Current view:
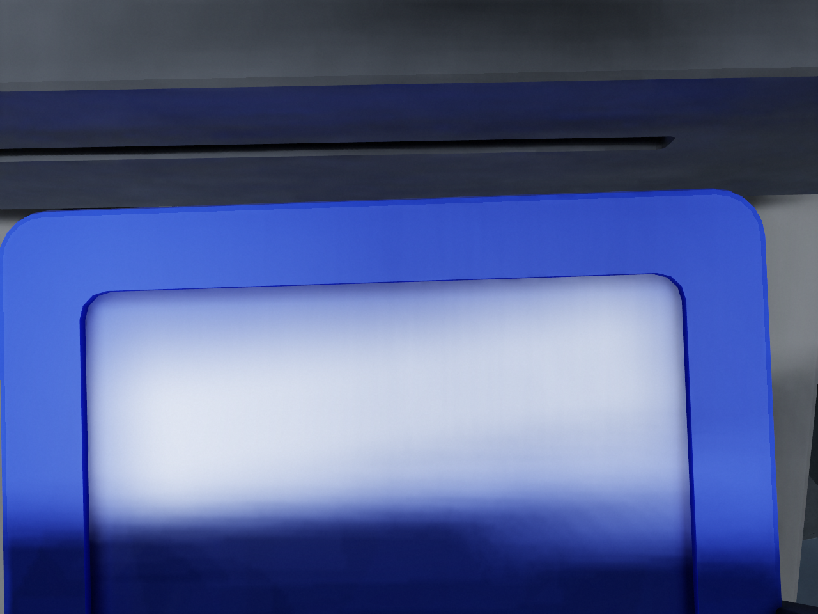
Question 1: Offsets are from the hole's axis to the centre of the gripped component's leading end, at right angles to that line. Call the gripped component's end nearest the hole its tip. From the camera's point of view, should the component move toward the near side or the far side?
Toward the far side.
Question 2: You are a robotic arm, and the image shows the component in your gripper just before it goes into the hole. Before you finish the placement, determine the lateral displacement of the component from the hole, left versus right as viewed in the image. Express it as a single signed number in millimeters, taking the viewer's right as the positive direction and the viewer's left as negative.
+6.1 mm
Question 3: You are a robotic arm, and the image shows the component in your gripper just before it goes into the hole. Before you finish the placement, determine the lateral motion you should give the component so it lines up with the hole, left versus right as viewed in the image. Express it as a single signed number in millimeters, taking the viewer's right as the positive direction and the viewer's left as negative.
-6.1 mm
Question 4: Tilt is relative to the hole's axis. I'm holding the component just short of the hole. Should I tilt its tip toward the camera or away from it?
Away from the camera.
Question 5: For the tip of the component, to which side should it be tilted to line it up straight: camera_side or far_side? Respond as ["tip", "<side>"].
["tip", "far_side"]
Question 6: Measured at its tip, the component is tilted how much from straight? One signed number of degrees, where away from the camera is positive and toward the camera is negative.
-2°
